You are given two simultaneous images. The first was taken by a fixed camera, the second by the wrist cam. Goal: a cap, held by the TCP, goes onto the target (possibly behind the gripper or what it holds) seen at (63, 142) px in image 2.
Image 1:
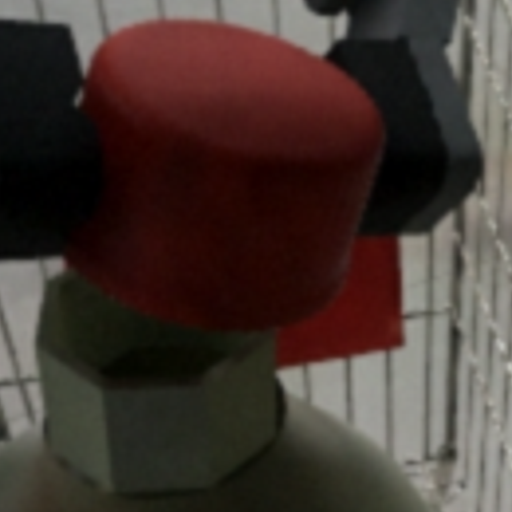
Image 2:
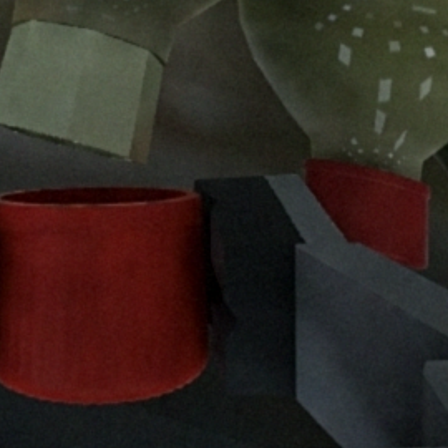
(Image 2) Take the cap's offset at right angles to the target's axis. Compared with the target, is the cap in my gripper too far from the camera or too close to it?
It's too close to the camera.
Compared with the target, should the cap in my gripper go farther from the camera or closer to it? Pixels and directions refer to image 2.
It should go farther from the camera.
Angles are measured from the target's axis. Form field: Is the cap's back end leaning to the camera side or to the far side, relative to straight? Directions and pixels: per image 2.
The back end leans 3° to the far side.
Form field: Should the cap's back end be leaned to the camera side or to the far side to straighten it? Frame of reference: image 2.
The back end should be leaned 3° to the camera side.
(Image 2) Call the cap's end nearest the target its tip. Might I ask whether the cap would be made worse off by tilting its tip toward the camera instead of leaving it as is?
Yes
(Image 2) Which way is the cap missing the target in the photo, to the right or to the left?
It's missing it to the right.
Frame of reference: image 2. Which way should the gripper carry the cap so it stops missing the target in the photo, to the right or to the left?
It should carry it to the left.
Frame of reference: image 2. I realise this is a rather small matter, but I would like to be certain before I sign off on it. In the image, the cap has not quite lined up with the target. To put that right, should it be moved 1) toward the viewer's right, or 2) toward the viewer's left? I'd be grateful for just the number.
2
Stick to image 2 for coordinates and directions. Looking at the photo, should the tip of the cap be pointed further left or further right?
It should be pointed further right.
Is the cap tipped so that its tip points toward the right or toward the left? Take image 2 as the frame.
Its tip points toward the left.
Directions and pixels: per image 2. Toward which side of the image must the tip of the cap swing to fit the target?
Right
